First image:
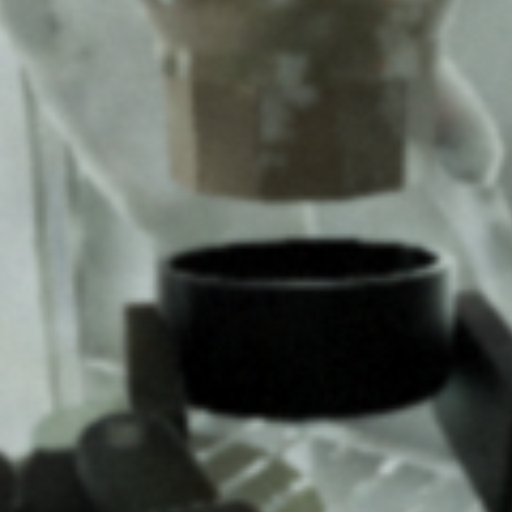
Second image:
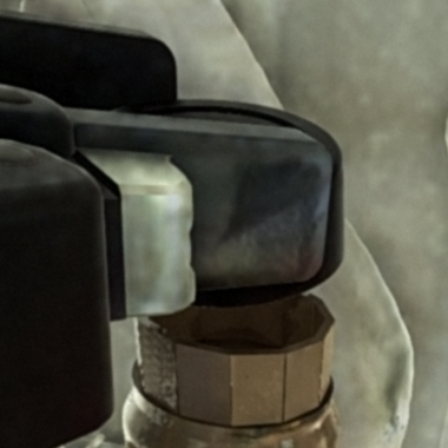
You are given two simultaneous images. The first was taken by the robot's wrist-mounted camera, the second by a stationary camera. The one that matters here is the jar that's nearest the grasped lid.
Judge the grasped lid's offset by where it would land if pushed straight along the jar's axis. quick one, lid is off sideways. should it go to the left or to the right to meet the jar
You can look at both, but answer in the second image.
to the right
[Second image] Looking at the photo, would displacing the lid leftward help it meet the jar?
No
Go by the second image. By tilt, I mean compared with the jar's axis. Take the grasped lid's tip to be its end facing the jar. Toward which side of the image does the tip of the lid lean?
Right
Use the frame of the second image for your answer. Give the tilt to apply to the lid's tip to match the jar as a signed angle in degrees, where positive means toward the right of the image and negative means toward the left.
-8°
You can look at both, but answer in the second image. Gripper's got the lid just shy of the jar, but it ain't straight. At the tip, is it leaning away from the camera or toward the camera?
Away
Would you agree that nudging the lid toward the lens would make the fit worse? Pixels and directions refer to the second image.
Yes
